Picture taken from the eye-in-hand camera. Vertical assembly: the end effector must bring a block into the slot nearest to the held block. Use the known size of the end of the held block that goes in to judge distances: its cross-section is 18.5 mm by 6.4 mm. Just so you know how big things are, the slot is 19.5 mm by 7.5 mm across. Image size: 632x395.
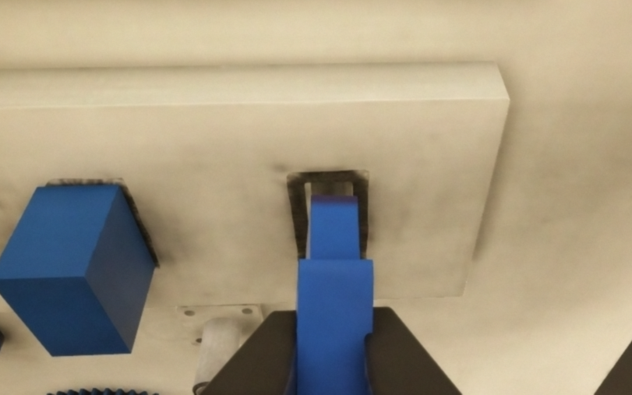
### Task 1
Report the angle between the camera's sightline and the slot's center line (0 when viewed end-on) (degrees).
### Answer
51 degrees
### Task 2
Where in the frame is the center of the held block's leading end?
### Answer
(329, 225)
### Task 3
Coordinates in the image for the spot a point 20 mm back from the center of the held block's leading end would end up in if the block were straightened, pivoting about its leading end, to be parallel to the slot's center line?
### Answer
(328, 351)
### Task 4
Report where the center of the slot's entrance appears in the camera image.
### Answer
(330, 222)
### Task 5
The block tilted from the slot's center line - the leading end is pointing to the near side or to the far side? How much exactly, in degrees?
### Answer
Near side, 12 degrees
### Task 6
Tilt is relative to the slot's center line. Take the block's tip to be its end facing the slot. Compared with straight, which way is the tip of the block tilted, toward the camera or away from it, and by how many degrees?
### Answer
Toward the camera, 12°
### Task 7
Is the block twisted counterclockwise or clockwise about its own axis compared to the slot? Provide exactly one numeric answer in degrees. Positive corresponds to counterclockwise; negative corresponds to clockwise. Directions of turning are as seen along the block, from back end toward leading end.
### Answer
-6
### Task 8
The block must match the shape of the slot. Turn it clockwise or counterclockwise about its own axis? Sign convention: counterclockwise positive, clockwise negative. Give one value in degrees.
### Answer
6
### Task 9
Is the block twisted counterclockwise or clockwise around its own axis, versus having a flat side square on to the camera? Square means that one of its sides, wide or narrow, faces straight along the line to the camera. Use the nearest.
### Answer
Clockwise
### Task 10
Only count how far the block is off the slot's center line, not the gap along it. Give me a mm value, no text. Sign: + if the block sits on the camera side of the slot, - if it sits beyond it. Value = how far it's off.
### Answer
4.7
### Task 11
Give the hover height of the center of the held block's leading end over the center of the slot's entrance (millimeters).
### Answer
4.2 mm
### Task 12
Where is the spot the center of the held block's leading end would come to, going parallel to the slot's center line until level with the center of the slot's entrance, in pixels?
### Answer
(329, 203)
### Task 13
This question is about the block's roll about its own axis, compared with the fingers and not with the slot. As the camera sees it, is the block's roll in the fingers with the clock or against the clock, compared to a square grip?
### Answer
with the clock
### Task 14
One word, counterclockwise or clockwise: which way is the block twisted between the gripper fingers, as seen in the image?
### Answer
clockwise
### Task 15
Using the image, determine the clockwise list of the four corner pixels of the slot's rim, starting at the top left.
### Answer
(303, 182), (353, 181), (354, 256), (310, 258)
